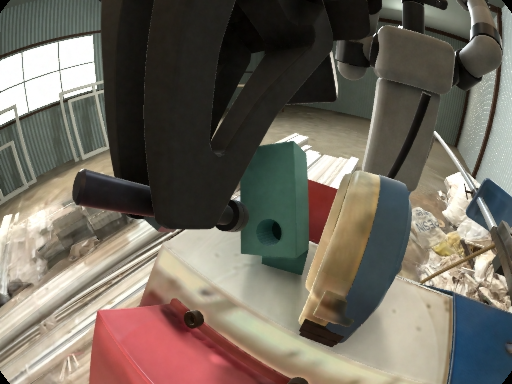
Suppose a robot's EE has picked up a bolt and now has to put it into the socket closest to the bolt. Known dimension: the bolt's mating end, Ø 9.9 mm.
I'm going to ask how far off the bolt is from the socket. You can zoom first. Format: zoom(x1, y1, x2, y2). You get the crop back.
zoom(190, 160, 290, 260)
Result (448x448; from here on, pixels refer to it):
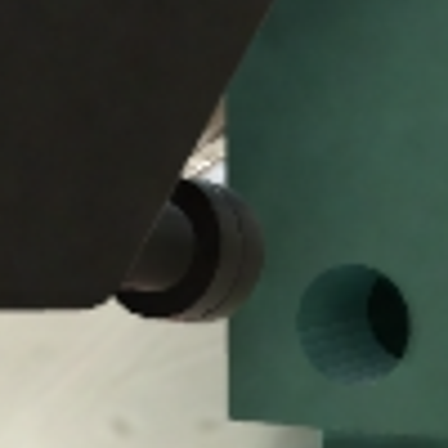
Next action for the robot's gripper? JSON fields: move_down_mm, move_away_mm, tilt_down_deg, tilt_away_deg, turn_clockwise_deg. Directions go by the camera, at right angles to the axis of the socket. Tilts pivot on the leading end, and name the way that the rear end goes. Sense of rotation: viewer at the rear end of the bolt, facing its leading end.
{"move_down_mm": 6.8, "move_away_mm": -2.4, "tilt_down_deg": 5, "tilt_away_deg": 1, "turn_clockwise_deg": 0}
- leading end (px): (204,253)
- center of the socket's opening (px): (352,325)
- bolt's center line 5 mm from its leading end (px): (165,247)
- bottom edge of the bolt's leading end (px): (209,324)
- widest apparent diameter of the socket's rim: 123 px
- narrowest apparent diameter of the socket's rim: 113 px
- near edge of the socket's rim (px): (410,318)
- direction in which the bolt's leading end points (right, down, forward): [0.43, 0.18, 0.88]
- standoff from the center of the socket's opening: 1.86 cm
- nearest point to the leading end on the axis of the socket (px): (245,347)
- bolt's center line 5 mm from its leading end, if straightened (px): (164,254)
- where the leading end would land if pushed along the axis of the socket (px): (318,250)
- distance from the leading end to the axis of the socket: 0.72 cm
